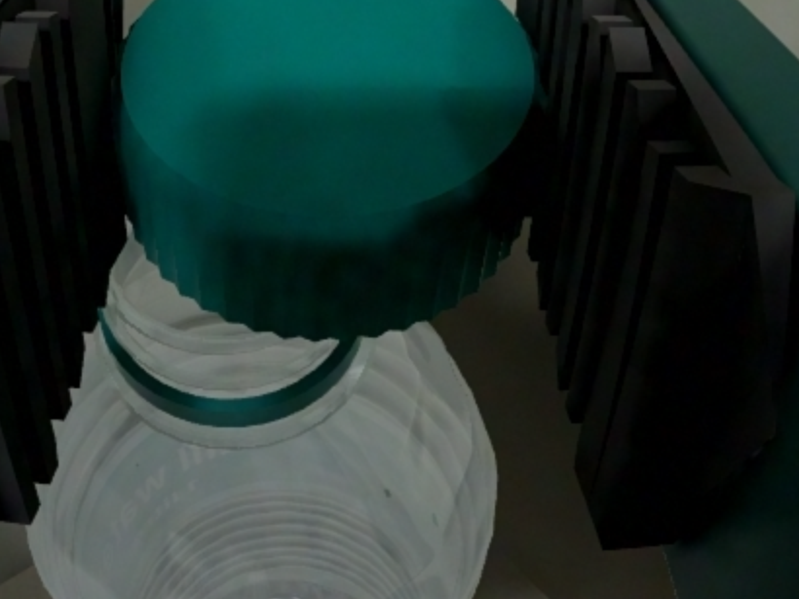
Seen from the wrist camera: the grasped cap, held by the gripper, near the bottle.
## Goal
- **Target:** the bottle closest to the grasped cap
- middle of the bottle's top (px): (223, 230)
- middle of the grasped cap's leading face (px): (326, 170)
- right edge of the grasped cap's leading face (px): (523, 154)
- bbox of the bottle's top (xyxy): [89, 130, 360, 351]
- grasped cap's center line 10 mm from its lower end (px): (327, 76)
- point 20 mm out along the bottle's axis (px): (206, 96)
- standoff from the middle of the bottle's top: 0.0219 m
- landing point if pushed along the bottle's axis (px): (325, 313)
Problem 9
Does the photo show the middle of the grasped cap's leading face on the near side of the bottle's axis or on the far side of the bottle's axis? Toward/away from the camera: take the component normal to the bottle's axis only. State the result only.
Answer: near side
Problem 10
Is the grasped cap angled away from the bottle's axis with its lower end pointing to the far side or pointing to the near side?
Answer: near side
